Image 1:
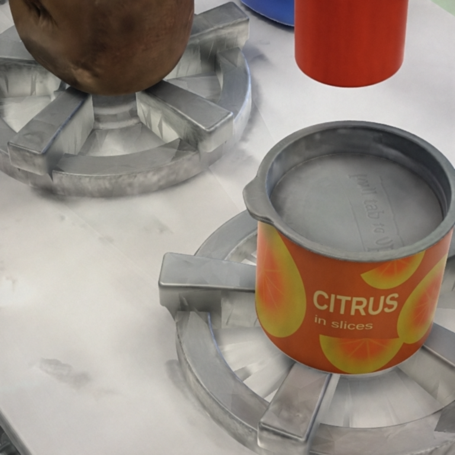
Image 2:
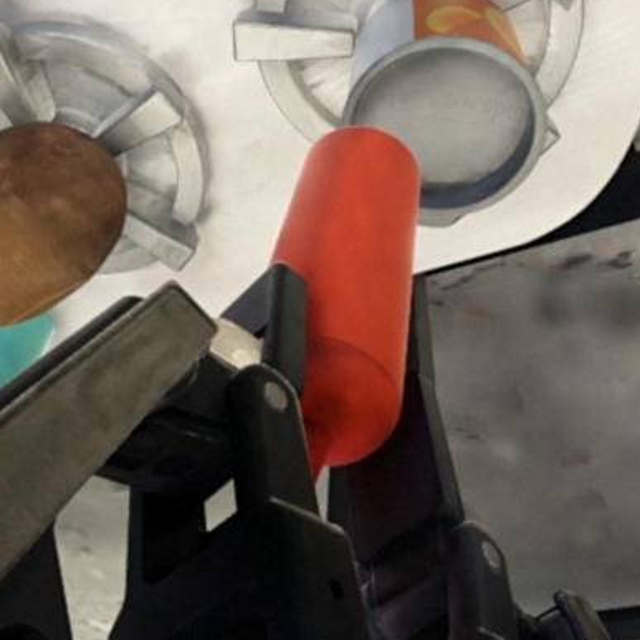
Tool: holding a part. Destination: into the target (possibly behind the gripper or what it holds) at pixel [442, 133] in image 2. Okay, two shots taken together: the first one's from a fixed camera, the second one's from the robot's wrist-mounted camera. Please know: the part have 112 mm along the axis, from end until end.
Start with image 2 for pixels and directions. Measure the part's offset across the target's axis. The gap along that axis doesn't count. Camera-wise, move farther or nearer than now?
Farther

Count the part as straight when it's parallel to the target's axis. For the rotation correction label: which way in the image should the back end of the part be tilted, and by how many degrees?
Right, 5°

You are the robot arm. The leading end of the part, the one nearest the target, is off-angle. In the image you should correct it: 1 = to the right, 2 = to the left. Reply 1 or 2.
2

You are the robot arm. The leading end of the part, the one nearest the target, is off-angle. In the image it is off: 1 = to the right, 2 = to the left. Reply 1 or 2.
1

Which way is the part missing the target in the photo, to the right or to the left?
It's missing it to the left.

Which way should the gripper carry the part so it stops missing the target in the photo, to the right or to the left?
It should carry it to the right.

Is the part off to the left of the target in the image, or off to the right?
It's off to the left.
